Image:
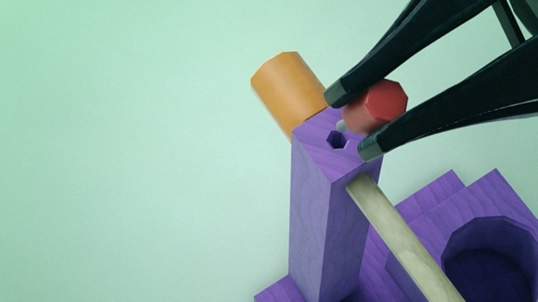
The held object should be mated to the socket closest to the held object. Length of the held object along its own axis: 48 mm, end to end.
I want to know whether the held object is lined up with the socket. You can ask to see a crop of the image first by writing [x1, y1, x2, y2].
[300, 60, 420, 180]
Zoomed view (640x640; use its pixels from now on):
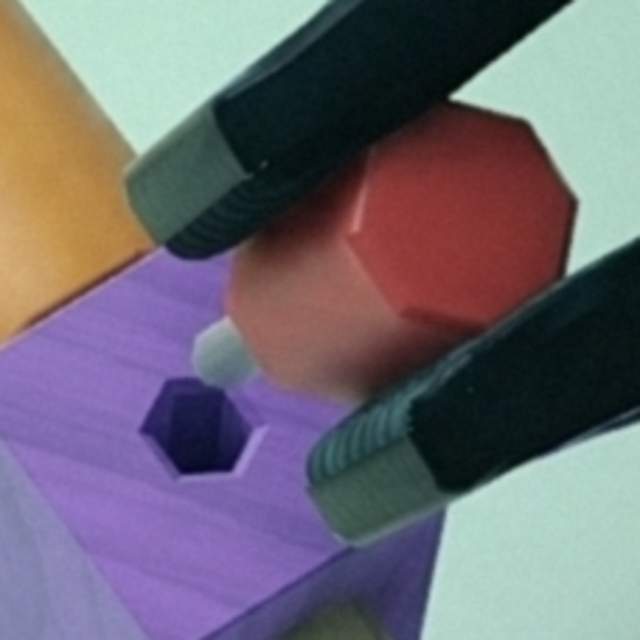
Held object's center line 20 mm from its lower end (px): (309, 307)
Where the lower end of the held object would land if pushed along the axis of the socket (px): (202, 426)

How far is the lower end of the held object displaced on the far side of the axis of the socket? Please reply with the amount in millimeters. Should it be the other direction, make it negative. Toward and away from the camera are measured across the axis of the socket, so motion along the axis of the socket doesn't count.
0.2

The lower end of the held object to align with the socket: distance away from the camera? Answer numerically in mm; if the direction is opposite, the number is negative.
-0.2

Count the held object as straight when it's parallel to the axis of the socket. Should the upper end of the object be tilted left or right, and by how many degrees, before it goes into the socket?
Left, 16 degrees

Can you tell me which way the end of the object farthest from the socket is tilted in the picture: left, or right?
Right
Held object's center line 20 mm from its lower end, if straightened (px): (225, 227)
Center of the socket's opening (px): (203, 429)
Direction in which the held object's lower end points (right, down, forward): [-0.24, 0.15, 0.96]

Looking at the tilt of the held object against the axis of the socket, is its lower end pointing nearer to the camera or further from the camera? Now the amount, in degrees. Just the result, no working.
Further, 12 deg

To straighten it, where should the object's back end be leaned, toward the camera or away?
It should be leaned away from the camera.
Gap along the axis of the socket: 9.5 mm
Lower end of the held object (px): (209, 365)
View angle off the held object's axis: 20 deg
